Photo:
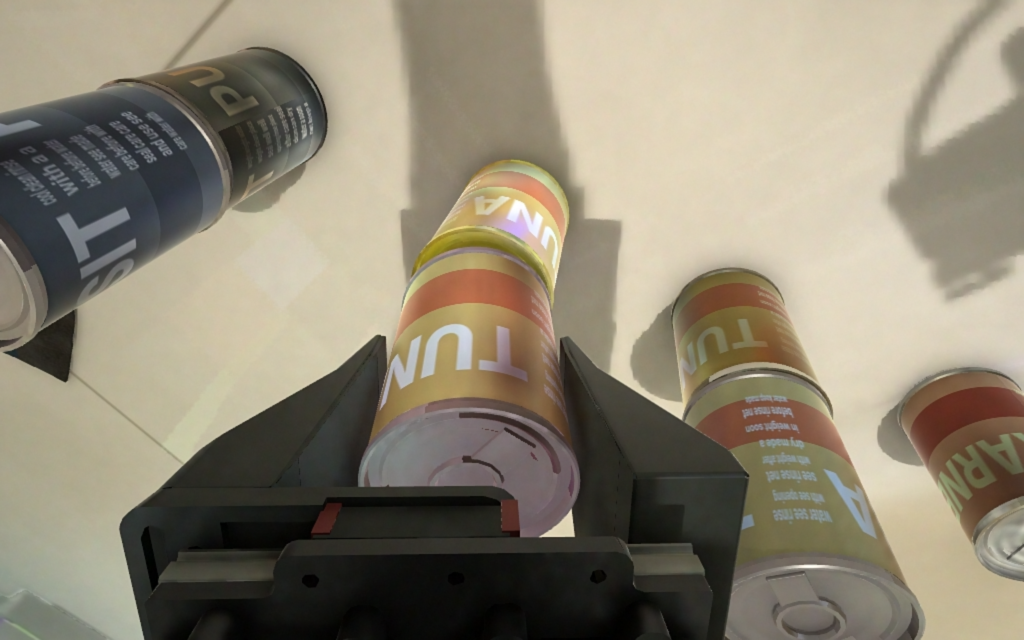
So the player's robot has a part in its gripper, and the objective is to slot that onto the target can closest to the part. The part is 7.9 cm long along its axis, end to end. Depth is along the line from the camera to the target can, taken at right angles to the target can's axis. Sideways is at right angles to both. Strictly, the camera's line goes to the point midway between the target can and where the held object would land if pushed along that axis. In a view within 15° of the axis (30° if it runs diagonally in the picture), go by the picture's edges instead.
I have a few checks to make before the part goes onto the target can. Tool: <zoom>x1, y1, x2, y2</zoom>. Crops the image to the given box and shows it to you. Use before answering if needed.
<zoom>190, 120, 640, 570</zoom>
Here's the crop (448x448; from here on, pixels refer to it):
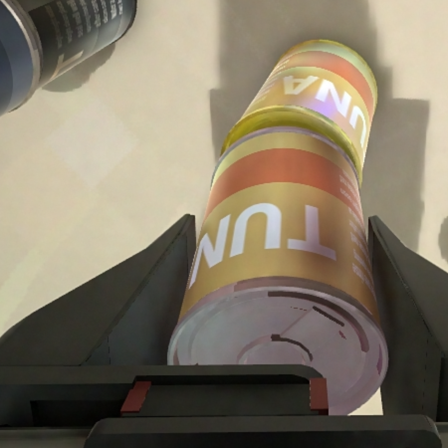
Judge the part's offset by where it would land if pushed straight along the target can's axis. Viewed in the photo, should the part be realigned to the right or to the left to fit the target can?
Left
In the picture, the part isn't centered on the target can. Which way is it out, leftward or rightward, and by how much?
Rightward, 1.2 mm
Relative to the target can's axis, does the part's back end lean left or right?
Right
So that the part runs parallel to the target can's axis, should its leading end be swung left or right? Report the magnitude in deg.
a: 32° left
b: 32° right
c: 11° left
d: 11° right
d
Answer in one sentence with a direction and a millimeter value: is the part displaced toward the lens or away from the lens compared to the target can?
It is displaced 3.0 mm away from the lens.
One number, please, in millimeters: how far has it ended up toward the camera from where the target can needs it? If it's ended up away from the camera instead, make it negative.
-3.0 mm
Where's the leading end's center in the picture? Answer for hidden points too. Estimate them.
(285, 191)
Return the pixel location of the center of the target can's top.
(289, 175)
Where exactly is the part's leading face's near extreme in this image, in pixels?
(311, 129)
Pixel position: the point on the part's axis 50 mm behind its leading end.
(282, 288)
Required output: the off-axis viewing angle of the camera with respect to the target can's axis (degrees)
33°
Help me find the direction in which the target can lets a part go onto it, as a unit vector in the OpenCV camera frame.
[0.17, -0.54, 0.82]
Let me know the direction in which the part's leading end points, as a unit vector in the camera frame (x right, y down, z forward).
[-0.03, -0.57, 0.82]
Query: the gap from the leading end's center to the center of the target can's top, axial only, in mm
6.4 mm
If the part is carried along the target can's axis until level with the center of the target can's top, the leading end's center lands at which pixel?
(289, 182)
